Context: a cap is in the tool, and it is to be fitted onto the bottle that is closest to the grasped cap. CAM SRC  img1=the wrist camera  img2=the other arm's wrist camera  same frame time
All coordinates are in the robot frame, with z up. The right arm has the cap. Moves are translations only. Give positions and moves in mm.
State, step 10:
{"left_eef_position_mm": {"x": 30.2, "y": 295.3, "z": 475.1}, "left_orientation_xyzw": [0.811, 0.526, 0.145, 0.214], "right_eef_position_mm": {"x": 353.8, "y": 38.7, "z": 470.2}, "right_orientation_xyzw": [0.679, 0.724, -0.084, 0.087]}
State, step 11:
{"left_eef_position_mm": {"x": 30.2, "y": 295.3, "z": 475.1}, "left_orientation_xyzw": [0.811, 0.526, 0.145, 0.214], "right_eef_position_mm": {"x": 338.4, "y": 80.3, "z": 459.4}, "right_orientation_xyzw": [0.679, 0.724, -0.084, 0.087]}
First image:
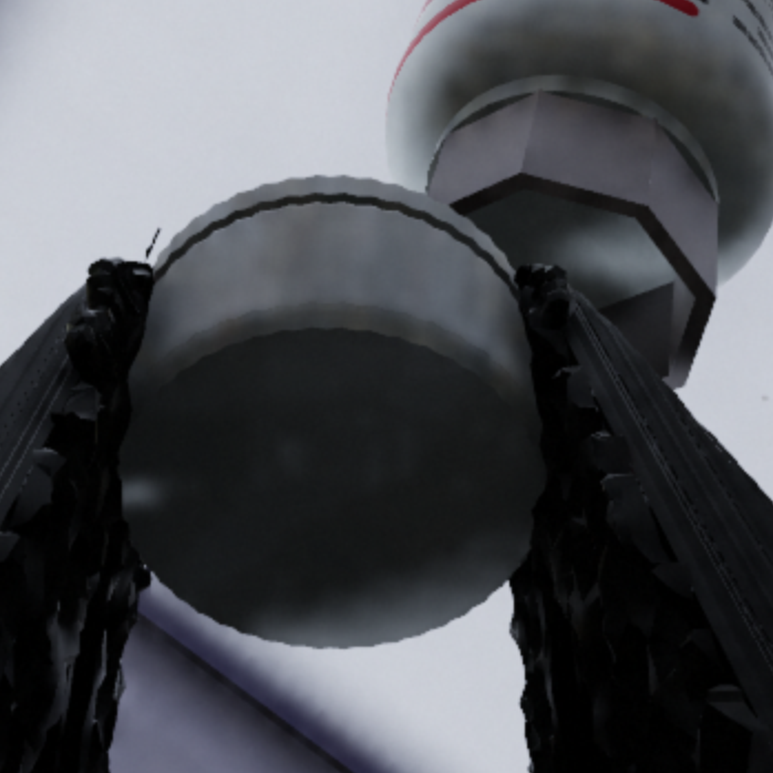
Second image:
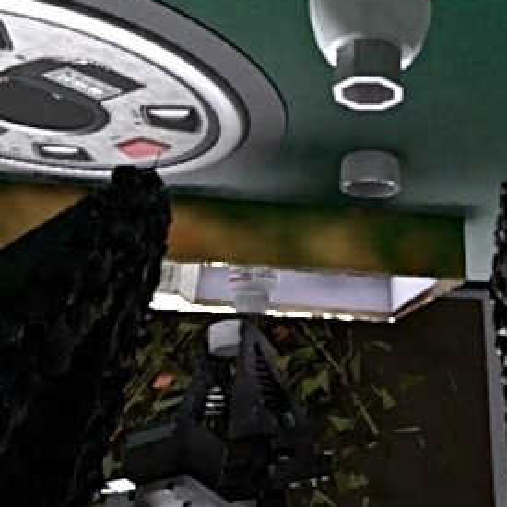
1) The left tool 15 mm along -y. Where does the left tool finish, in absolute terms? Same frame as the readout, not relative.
{"x": 30.2, "y": 280.3, "z": 475.1}
